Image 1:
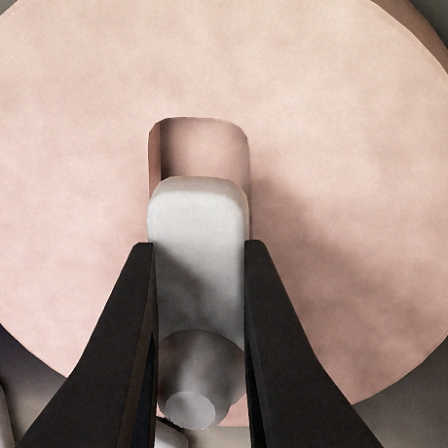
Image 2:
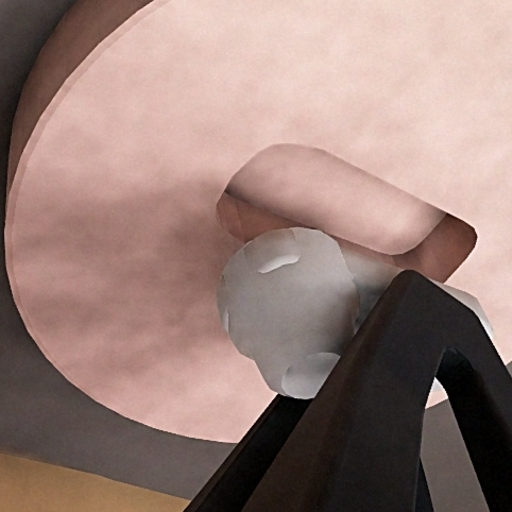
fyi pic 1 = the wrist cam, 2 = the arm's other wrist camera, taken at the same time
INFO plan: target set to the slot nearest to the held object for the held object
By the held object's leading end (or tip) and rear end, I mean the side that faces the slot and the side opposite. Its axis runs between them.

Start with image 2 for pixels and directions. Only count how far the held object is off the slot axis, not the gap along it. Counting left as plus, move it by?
-3.9 mm
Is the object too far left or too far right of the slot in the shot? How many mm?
Left, 3.9 mm
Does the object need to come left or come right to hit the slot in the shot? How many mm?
Right, 3.9 mm
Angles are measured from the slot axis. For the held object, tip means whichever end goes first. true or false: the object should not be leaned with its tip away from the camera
false
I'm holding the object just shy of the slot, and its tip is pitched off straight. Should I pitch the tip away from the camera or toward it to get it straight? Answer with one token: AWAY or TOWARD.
AWAY
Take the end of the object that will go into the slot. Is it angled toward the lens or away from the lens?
Toward the lens
